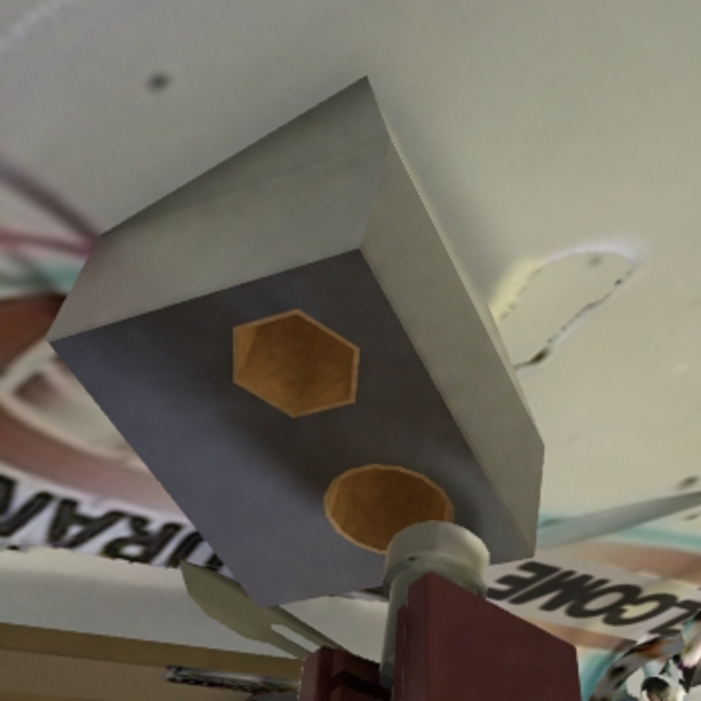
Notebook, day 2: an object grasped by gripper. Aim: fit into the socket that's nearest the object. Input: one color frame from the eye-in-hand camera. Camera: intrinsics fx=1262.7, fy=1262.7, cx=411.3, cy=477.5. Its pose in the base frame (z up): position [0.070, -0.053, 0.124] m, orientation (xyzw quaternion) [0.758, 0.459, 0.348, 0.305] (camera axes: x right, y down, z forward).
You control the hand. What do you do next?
Tilt the object's rear end 2° to the left, pivoting on its leading end. Move the object 6.9 mm to the left and 2.1 mm nearer to the camera. Then push it straight in.
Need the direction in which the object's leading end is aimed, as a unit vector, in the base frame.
[0.26, 0.27, -0.93]
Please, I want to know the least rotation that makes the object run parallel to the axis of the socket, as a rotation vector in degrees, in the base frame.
[2, 0, 1]
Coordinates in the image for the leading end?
(438, 550)
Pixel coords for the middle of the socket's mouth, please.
(389, 511)
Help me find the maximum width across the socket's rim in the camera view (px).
120
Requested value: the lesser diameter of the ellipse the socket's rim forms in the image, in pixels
80
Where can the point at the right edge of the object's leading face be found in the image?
(489, 558)
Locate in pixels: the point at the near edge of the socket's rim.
(395, 469)
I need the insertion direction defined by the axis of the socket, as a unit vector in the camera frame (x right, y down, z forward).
[0.14, -0.71, 0.69]
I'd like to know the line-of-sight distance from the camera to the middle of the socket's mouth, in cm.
15.7 cm
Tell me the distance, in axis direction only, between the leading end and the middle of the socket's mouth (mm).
2.9
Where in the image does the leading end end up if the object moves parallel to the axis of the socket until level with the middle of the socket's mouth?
(441, 532)
